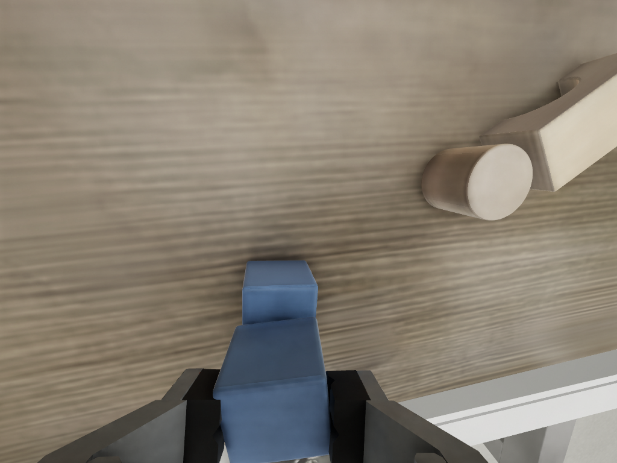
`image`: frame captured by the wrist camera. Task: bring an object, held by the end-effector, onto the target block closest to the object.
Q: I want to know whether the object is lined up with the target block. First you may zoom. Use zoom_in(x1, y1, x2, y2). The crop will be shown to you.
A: zoom_in(190, 233, 420, 463)
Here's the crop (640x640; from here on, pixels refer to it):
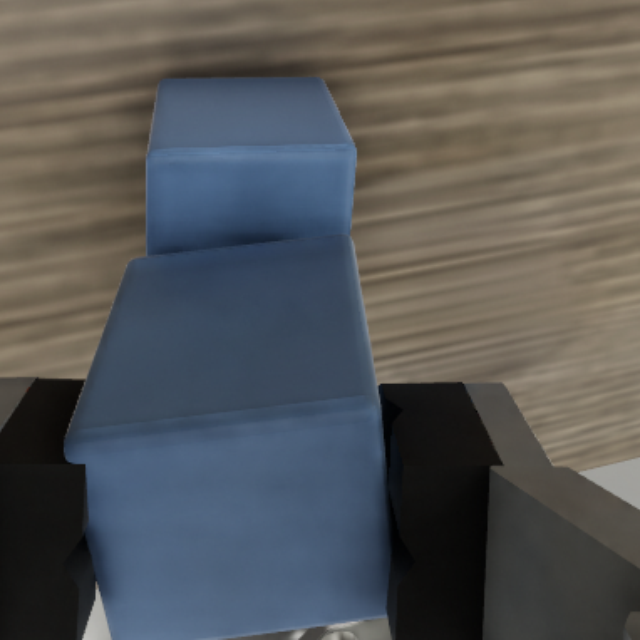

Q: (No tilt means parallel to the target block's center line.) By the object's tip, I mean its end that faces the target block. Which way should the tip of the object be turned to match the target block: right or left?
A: Left

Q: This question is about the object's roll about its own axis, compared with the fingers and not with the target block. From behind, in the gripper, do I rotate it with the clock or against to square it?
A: with

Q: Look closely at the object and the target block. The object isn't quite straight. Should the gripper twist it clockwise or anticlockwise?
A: clockwise

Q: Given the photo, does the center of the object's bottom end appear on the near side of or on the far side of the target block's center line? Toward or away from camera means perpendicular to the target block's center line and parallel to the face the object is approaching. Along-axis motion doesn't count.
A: far side

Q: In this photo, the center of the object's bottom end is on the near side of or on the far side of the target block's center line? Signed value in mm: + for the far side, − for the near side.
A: 9.2

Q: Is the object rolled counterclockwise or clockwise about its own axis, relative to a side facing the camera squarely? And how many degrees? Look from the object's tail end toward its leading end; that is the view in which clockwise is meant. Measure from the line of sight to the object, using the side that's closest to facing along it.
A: counterclockwise, 11°

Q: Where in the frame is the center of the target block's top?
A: [251, 248]

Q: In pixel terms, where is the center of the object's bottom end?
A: [252, 329]

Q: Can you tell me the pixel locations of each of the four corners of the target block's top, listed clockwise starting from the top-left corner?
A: [143, 154], [359, 147], [345, 330], [145, 347]

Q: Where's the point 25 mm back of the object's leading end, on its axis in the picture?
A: [238, 517]

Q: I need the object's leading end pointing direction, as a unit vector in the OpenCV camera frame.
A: [-0.05, -0.27, 0.96]

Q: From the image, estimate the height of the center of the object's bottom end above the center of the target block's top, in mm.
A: 4.7 mm

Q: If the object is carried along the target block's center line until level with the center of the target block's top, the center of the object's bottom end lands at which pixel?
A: [250, 305]
